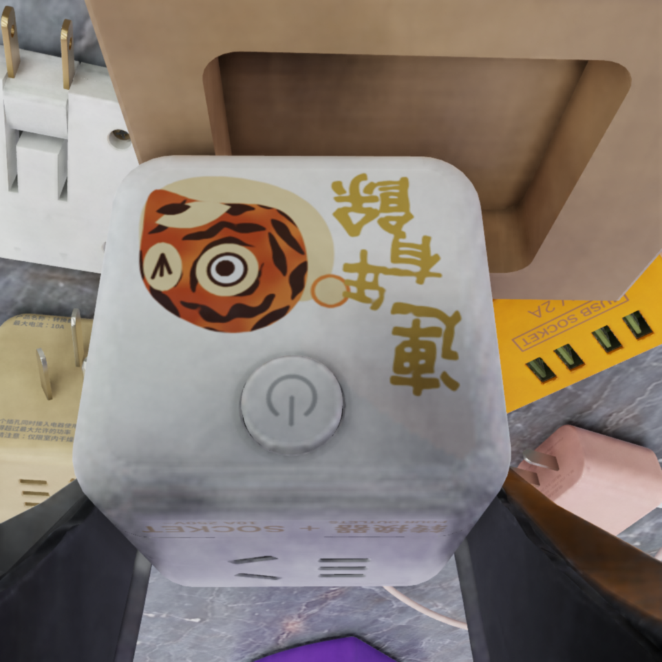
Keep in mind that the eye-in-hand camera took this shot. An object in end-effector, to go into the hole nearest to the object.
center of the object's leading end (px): x=301, y=247
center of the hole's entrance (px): x=397, y=186
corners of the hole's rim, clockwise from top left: x=196, y=50, x=646, y=61, x=525, y=273, x=235, y=268
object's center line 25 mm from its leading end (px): x=299, y=366
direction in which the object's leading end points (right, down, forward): [-0.01, -0.88, 0.47]
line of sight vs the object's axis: 56°
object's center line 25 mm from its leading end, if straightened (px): x=298, y=370
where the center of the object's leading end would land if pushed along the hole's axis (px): x=301, y=227
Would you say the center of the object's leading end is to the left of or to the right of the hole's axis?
left
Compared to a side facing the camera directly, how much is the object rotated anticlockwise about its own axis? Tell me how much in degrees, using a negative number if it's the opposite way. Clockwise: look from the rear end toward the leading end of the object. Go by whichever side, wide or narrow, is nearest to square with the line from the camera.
2
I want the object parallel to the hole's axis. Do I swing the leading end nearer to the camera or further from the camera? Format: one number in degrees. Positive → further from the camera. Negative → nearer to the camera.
-4
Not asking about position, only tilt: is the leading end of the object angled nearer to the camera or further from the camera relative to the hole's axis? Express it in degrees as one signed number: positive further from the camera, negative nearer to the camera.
4
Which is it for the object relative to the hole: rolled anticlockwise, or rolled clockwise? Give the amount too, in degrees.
1° anticlockwise
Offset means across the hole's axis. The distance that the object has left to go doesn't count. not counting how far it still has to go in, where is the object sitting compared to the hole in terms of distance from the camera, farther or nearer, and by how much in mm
farther, 13.2 mm
